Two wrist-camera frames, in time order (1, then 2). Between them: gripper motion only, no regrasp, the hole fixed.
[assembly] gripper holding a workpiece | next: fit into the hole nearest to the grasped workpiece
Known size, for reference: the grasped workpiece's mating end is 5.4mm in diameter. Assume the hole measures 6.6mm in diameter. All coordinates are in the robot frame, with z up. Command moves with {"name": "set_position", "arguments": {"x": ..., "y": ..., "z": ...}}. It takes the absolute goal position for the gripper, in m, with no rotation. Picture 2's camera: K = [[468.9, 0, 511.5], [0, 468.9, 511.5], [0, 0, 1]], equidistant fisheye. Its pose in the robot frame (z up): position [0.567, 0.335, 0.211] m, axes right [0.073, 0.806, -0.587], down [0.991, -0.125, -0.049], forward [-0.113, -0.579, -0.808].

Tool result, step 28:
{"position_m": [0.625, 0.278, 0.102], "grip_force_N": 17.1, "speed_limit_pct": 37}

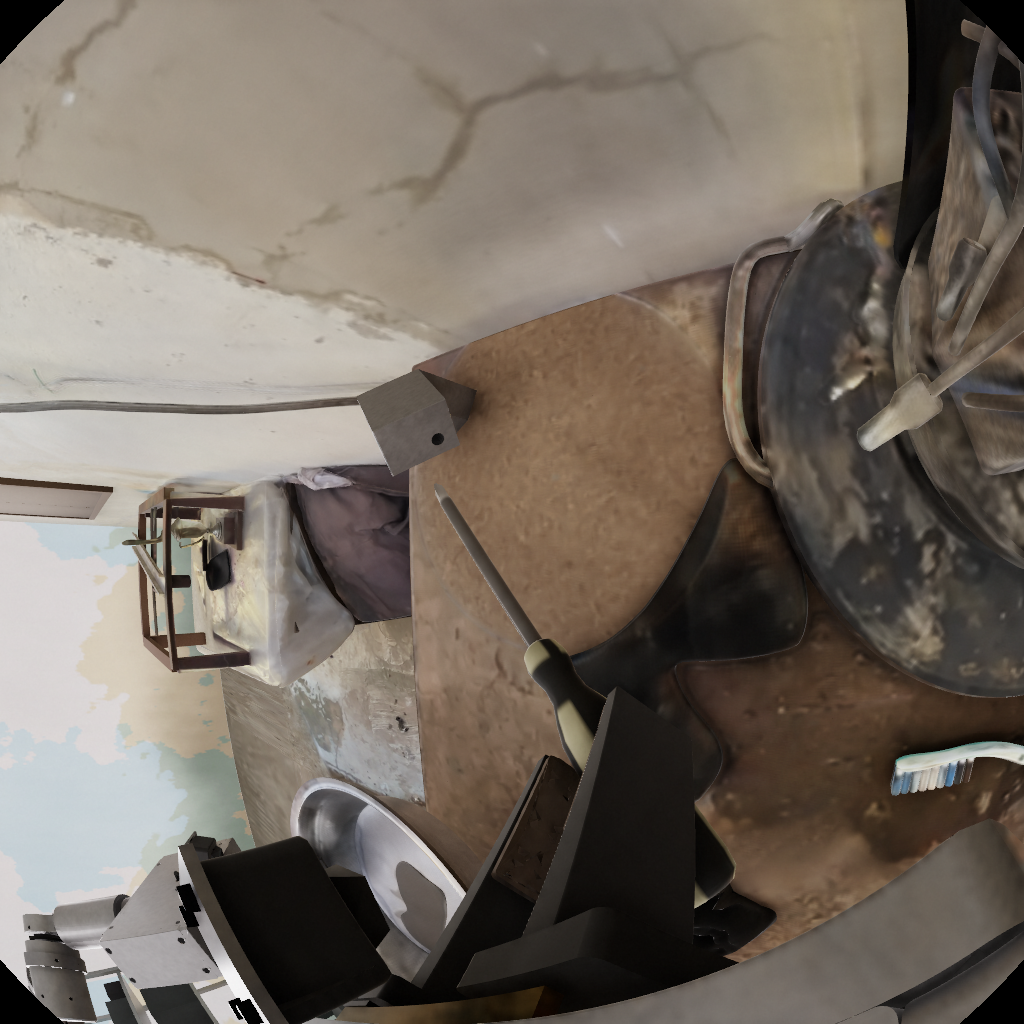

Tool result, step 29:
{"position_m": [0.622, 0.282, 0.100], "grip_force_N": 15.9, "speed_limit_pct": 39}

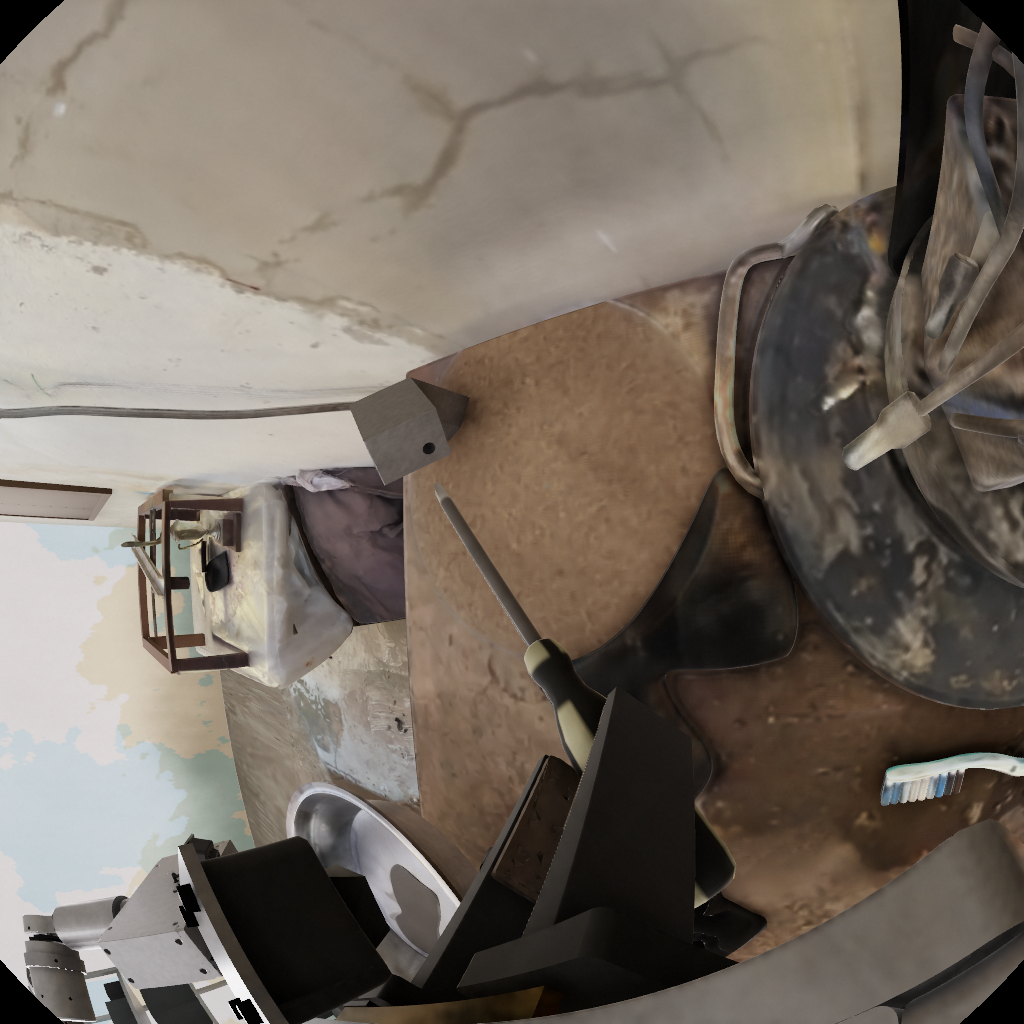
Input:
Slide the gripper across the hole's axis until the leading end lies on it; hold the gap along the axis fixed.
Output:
{"name": "set_position", "arguments": {"x": 0.619, "y": 0.287, "z": 0.096}}
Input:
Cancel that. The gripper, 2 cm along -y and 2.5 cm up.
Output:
{"name": "set_position", "arguments": {"x": 0.622, "y": 0.262, "z": 0.125}}
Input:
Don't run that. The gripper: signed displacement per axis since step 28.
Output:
[-0.003, 0.004, -0.002]
